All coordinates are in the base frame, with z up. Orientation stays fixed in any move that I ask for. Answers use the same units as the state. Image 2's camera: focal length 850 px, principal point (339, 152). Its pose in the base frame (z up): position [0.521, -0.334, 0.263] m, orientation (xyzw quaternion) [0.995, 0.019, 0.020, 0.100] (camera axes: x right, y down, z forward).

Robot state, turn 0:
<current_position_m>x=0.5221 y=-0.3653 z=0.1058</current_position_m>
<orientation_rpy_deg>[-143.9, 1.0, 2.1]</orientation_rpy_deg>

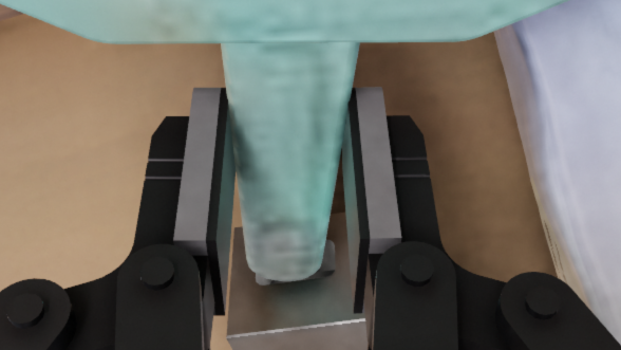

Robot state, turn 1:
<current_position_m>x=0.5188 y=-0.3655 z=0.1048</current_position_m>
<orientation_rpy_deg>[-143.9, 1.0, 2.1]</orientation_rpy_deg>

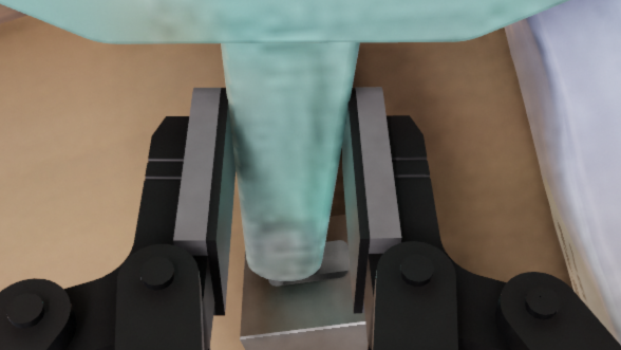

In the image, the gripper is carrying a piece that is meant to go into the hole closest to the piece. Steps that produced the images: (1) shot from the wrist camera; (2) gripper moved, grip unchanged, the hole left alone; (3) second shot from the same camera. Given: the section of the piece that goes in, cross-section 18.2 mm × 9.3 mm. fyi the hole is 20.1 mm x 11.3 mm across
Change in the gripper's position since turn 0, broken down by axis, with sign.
x=-0.0033 y=-0.0002 z=-0.0010
